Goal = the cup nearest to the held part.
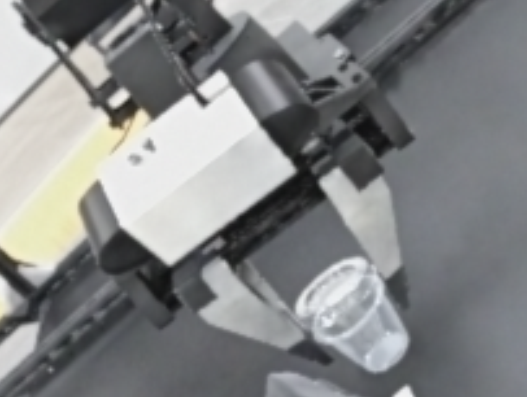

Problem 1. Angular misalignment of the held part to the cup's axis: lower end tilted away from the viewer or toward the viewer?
Toward

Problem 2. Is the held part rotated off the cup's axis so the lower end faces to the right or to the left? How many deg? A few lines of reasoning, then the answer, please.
Lower end at [338, 297]
10 mm back along its center line: [327, 282]
If it were straight, that would be at [326, 284]
The difference has a component of 1.8 px to the right
At about 2.02 px/mm, that's 1.8 / 2.02 = 0.9 mm
Its top leans asin(0.9 / 10) = 5° that way, so its lower end points to the left
Answer: Left, 5 deg

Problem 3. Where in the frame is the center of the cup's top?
[346, 307]

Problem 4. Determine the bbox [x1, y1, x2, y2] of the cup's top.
[312, 273, 382, 341]

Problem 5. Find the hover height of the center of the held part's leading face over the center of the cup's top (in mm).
4.5 mm

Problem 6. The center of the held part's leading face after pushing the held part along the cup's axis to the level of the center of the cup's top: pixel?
[344, 303]
